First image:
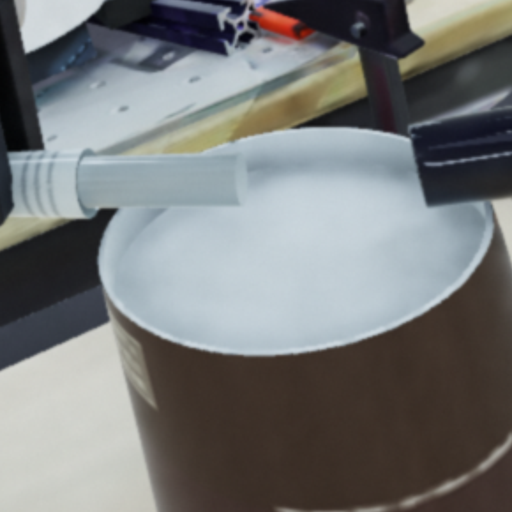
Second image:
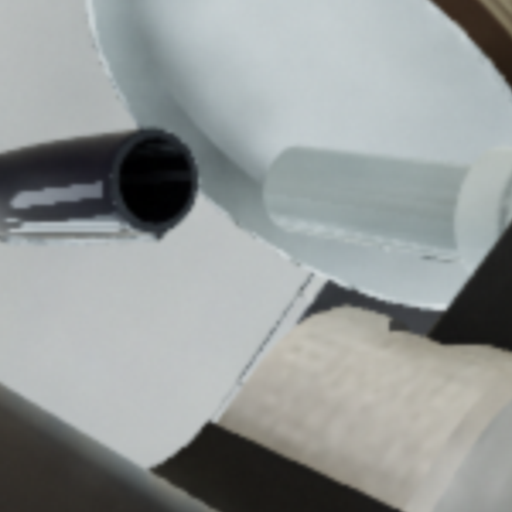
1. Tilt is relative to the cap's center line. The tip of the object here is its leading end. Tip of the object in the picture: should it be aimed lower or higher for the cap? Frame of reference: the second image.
lower

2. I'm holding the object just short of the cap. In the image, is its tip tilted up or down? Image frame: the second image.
Up

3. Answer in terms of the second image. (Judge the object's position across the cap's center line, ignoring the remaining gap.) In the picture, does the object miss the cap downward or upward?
It misses downward in the picture.
